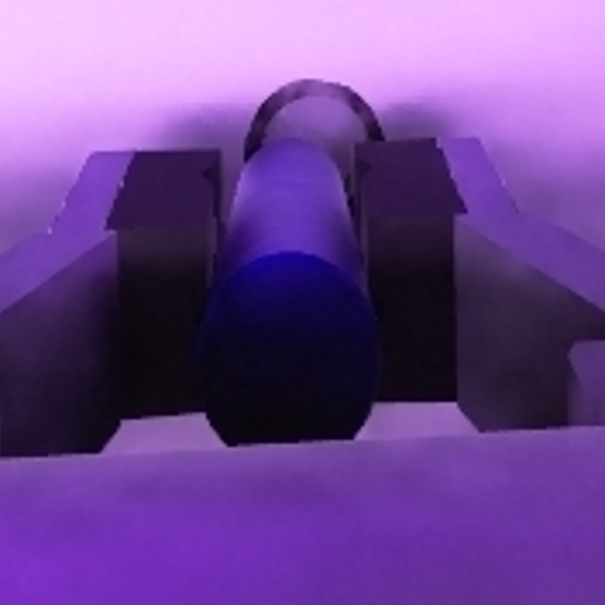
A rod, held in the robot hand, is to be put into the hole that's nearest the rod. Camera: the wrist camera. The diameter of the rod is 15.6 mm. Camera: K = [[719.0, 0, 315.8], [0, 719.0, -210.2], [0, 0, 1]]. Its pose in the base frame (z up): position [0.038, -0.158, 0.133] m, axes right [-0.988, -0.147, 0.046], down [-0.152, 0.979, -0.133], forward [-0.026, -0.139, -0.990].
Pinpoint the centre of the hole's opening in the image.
(315,154)
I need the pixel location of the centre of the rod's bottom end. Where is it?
(290,194)
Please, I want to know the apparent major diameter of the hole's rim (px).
119 px
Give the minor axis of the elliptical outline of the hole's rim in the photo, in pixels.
111 px
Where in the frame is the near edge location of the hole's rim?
(311,95)
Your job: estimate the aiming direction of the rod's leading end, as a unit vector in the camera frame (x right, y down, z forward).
[-0.03, 0.26, 0.97]
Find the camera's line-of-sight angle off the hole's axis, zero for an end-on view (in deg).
19.3°
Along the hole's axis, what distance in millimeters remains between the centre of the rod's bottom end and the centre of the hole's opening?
3.1 mm
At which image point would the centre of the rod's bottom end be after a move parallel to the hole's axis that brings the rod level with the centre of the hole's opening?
(290,185)
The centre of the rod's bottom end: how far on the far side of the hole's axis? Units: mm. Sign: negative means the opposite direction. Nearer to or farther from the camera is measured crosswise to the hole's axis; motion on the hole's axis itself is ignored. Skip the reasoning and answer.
4.2
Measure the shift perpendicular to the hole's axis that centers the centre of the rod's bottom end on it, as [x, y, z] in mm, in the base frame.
[-3.2, -5.0, 0.0]
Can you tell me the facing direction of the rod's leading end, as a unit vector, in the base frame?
[-0.03, 0.13, -0.99]
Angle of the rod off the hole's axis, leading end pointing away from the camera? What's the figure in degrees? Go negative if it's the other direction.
7.4
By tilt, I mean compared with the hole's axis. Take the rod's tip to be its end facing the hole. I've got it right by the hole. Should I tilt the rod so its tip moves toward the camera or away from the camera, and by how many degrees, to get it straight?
Tip toward the camera, 7.4°
